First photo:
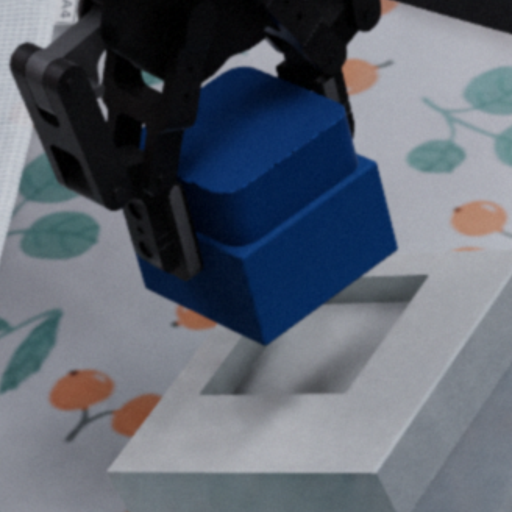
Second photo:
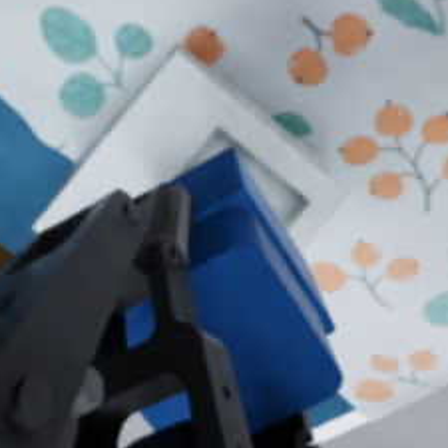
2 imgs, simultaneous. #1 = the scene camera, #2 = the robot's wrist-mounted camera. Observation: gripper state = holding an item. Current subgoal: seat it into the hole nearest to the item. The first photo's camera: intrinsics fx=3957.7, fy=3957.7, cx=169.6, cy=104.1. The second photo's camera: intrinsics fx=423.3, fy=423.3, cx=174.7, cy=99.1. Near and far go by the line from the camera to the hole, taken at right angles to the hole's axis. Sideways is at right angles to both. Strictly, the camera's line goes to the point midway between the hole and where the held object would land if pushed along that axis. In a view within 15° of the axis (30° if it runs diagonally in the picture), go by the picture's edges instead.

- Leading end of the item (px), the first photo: x=271, y=270
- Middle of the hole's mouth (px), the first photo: x=313, y=334
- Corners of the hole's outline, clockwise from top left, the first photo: x=284, y=279, x=429, y=274, x=345, y=393, x=198, y=395
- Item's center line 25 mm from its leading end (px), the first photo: x=255, y=210
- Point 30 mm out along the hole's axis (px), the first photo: x=278, y=267
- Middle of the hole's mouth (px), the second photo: x=225, y=212
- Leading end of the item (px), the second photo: x=205, y=241
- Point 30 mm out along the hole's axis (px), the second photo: x=238, y=234
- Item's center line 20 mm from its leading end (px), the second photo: x=207, y=272
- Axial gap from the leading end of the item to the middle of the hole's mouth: 38.9 mm
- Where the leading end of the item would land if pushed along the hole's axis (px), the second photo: x=194, y=210
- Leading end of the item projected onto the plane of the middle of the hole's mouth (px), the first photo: x=317, y=358

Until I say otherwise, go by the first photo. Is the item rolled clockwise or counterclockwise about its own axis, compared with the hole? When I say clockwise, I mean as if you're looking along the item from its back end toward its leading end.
Clockwise

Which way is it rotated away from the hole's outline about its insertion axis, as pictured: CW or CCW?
CW

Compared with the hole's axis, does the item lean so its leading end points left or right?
Left

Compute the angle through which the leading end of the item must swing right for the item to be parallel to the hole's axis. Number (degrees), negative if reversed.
10

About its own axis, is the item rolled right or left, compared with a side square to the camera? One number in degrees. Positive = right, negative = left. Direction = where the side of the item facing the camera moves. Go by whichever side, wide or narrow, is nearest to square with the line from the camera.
34

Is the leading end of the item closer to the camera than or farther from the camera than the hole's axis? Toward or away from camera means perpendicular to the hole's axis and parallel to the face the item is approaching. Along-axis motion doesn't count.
Closer

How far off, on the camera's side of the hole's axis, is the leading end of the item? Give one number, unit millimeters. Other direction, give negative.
15.7

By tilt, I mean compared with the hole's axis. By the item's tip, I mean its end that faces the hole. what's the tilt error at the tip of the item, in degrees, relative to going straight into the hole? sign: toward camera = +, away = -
-6°

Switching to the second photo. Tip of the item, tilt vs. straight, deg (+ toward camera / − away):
8°

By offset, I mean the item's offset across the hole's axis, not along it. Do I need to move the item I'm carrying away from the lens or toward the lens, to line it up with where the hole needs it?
I need to move it away from the lens.
